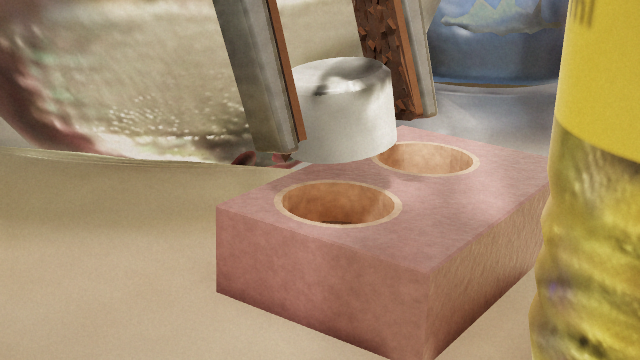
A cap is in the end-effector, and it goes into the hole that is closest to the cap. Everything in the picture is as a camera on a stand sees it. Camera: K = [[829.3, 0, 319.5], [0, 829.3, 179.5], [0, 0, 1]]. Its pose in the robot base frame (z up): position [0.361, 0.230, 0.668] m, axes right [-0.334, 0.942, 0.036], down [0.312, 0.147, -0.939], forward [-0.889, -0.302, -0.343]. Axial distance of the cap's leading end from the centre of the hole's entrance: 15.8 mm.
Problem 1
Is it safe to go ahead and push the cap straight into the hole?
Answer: No. Swing the cap's back end 9.1 degrees to the right and 2.7 degrees away from the viewer, pivoting on its bottom. Shift the cap 3 mm toward the viewer. Then push it straight in.
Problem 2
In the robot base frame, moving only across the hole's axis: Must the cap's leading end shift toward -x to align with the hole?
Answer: No
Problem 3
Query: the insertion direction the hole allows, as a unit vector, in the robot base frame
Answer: [0.00, 0.00, -1.00]
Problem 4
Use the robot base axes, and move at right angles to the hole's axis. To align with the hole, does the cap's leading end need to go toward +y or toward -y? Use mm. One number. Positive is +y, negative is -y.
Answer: +1
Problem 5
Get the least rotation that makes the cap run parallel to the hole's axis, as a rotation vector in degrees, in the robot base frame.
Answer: [-8, -5, 0]
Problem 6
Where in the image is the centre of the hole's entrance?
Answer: (338, 202)
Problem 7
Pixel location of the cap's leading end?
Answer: (341, 142)
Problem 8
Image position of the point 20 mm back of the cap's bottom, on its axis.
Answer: (332, 70)
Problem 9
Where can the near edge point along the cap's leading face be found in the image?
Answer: (340, 163)
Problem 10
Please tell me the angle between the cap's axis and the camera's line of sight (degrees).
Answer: 70.2 degrees
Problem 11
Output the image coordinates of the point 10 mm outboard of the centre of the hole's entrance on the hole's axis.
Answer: (339, 167)
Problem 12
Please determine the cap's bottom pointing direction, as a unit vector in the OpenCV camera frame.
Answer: [0.12, 0.92, 0.38]
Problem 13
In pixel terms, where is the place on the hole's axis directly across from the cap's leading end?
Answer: (340, 146)
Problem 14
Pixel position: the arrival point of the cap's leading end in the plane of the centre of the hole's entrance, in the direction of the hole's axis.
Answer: (338, 197)
